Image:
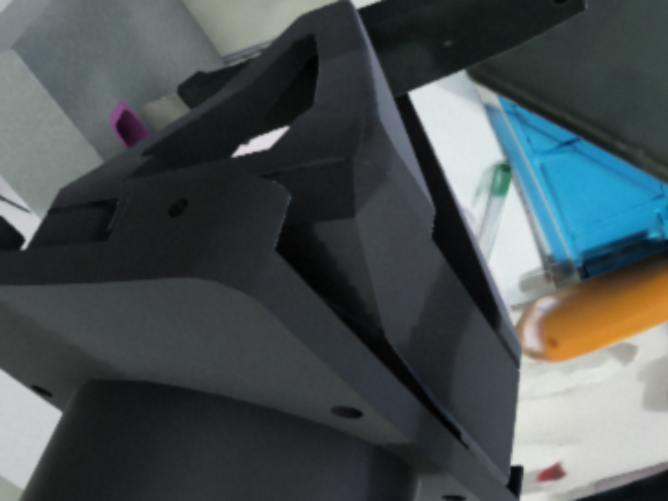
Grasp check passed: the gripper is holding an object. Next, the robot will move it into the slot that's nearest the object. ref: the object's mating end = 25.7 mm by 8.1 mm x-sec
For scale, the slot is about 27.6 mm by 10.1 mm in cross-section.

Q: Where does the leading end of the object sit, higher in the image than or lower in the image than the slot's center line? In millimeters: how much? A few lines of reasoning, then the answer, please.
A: Leading end at [157, 131], slot at [148, 152]
Gap along the axis ≈ 2.4 mm
Pushed straight in, it lands at [151, 133]
Its miss has a component of 16.7 px toward the top of the picture
Scale that way ≈ 3.47 px/mm
Offset = 16.7 / 3.47 = 4.8 mm
So: Higher, 4.8 mm

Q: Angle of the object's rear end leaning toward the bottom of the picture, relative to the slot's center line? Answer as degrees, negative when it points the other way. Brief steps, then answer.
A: Leading end at [157, 131]
50 mm back along its center line: [311, 78]
If it were straight, that would be at [311, 75]
The difference has a component of 3.2 px toward the bottom of the picture
At about 3.95 px/mm, that's 3.2 / 3.95 = 0.8 mm
Its rear end leans asin(0.8 / 50) = 1° that way, so its leading end points toward the top of the picture
So: 1

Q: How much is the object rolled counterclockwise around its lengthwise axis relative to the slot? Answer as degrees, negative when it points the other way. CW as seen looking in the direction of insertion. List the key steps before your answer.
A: Across its leading end, its midline runs from [137, 111] to [176, 150]
Matched to the slot, that would run from [139, 107] to [175, 153]
So it's rolled about 10° counterclockwise
So: 10

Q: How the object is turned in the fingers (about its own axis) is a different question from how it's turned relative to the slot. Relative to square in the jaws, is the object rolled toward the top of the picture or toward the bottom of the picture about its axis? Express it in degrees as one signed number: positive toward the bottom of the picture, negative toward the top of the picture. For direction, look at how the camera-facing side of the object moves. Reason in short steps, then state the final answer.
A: Across its leading end, its midline runs from [137, 111] to [176, 150]
Square in the fingers, that would run from [138, 108] to [175, 152]
So it's rolled about 6° toward the bottom of the picture
So: 6

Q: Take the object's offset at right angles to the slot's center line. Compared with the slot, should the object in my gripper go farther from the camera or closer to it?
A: It should go closer to the camera.

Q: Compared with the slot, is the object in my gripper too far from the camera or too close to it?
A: It's too far from the camera.
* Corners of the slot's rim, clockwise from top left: [125, 105], [179, 173], [170, 197], [113, 128]
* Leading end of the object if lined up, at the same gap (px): [154, 149]
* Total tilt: 2°
